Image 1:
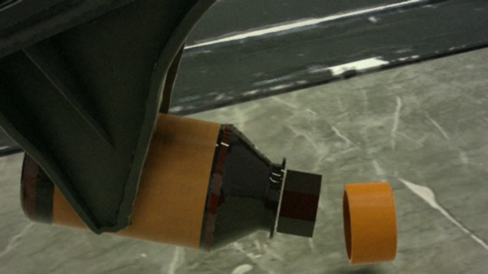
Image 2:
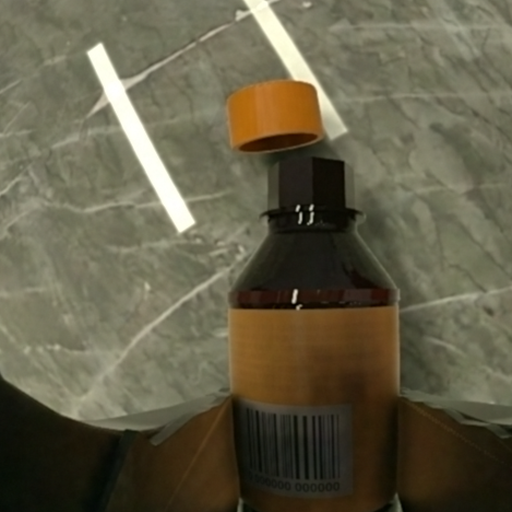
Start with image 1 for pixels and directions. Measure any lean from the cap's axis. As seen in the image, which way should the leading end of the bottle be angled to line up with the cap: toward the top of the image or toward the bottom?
top
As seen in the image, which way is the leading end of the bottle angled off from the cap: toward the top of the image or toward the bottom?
bottom
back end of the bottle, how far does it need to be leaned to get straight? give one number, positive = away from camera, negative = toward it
-2°
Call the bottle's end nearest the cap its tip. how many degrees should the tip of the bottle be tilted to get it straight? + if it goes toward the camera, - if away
-2°
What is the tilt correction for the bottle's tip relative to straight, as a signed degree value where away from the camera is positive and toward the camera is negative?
+2°
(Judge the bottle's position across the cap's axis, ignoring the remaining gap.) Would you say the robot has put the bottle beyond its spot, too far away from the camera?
No
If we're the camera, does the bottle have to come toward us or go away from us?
away from us
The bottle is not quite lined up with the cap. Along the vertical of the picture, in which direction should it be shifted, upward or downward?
Downward
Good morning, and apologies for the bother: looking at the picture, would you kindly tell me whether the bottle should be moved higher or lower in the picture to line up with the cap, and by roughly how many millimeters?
Lower, by 7.3 mm
